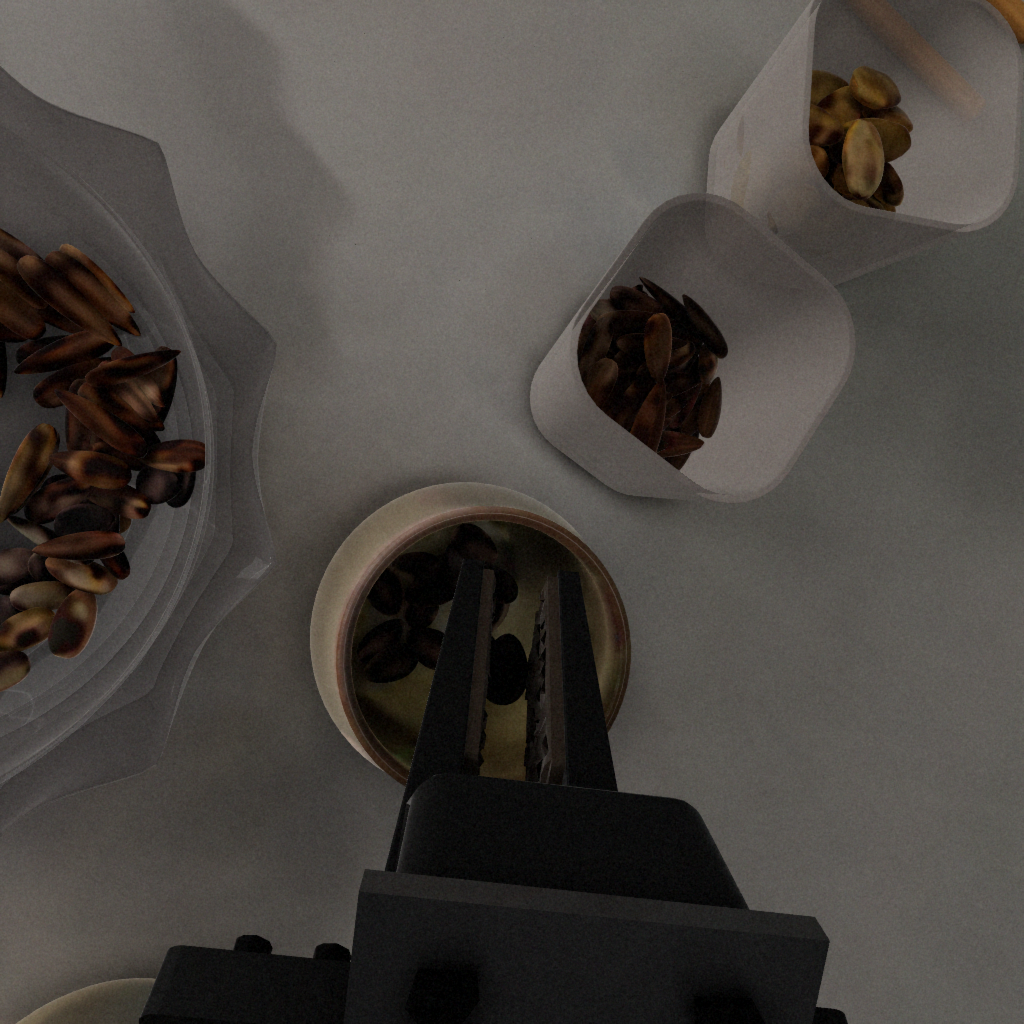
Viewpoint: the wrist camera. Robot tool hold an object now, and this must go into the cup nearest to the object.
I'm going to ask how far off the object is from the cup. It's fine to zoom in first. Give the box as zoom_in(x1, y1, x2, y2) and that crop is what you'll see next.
zoom_in(240, 420, 710, 890)
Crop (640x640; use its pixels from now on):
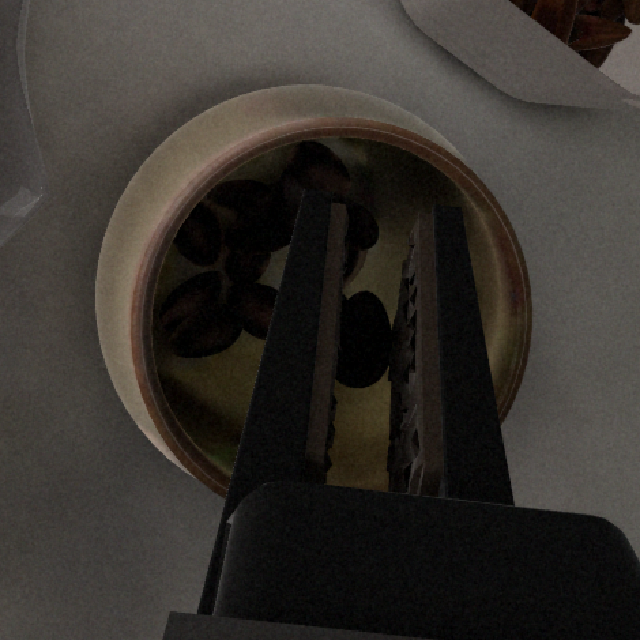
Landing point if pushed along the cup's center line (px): (352, 331)
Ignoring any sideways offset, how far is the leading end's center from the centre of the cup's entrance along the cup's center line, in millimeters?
Unclear from nearly end-on: roughly 2 to 20 mm. A look from the side would help.
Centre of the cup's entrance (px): (341, 321)
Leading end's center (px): (360, 338)
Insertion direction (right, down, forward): [-0.20, 0.03, 0.98]
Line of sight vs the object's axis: 9°
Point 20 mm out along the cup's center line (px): (366, 345)
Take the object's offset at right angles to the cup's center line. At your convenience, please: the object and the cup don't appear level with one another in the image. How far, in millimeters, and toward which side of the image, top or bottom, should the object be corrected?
Toward the top, 1.6 mm
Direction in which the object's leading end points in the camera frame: [-0.12, 0.09, 0.99]
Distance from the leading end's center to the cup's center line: 2.4 mm
